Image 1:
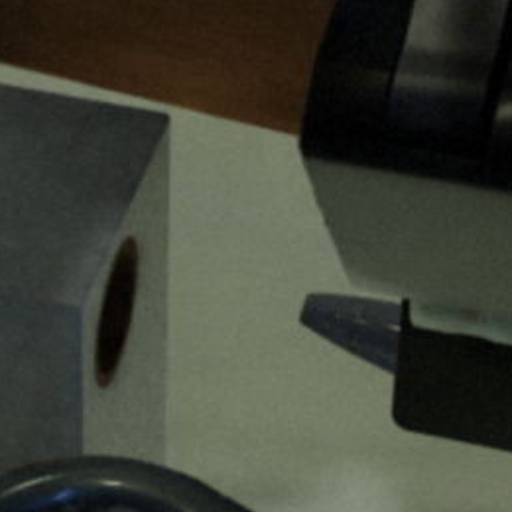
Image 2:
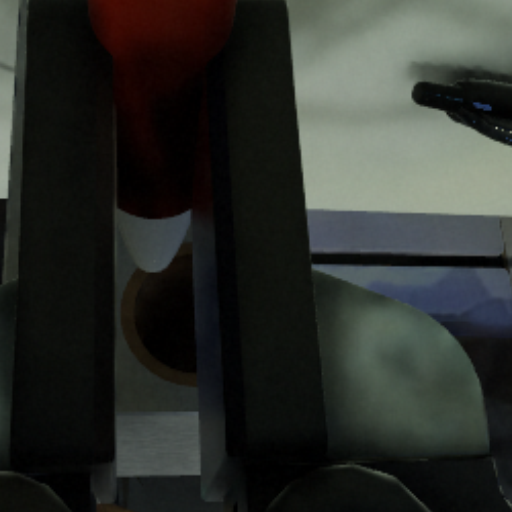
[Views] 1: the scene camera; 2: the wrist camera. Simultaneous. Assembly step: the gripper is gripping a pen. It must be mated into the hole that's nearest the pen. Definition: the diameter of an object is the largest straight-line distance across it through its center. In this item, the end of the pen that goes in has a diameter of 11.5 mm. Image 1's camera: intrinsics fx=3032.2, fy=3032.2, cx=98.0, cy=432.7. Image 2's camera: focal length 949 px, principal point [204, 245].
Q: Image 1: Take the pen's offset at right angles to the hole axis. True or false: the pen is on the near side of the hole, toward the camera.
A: False
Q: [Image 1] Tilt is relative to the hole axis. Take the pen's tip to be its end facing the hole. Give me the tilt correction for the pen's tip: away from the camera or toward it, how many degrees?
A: Away from the camera, 6°
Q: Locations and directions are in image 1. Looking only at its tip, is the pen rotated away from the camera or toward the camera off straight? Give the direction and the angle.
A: Toward the camera, 6°
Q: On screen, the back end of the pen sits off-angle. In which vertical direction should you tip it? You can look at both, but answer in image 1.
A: Up
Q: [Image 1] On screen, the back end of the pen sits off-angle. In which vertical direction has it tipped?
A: Down
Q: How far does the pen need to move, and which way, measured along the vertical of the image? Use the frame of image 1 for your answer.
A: 5.3 mm toward the bottom
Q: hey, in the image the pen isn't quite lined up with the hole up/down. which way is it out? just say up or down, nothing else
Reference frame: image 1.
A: up
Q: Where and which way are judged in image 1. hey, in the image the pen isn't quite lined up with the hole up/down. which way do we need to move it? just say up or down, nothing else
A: down
